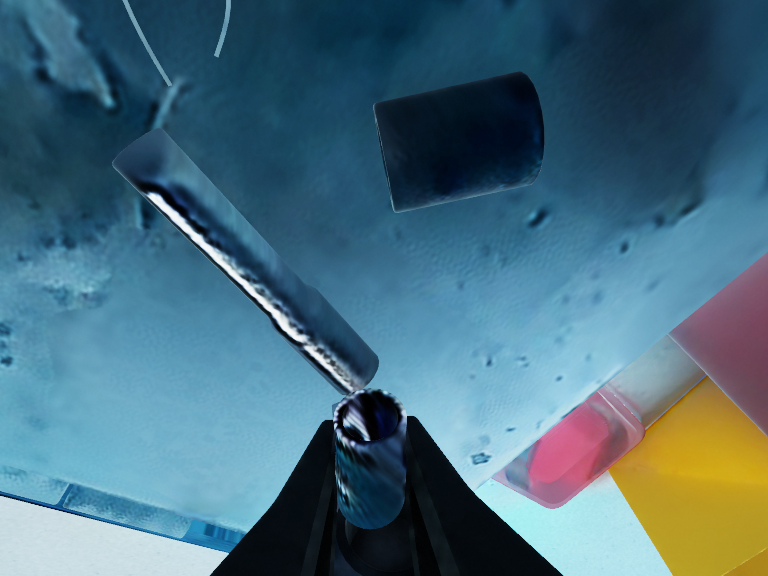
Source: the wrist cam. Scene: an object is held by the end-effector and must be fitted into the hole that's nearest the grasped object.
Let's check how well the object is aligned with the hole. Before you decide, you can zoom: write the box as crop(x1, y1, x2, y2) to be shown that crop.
crop(220, 286, 510, 576)
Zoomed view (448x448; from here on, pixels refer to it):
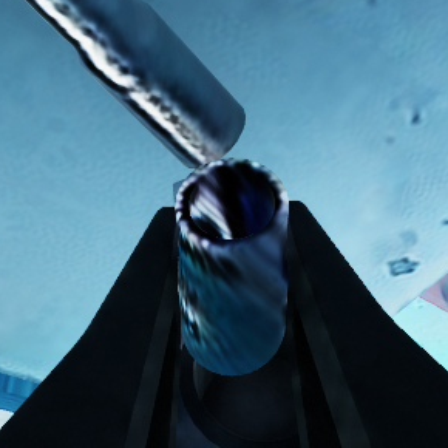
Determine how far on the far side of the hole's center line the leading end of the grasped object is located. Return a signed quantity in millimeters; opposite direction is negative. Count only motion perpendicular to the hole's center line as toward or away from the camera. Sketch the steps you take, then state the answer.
Leading end at (233, 321), hole at (263, 364)
Gap along the axis ≈ 3.0 mm
Pushed straight in, it lands at (233, 332)
Its miss has a component of 32.4 px to the far side
Scale that way ≈ 5.7 px/mm
Offset = 32.4 / 5.7 = 5.7 mm
=> 5.7
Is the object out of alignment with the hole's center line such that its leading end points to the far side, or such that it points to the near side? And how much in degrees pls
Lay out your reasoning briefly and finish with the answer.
If it were straight, the object would be seen about 33° from end-on
It's seen about 29° from end-on
Its back end leans 33 - 29 = 4° to the near side, so its leading end points to the far side
=> 4° to the far side
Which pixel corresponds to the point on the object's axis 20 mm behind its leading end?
(232, 252)
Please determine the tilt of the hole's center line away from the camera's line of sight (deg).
30
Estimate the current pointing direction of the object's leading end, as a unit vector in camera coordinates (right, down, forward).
[-0.01, 0.83, 0.56]
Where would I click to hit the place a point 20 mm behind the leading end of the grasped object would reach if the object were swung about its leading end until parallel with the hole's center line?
(232, 243)
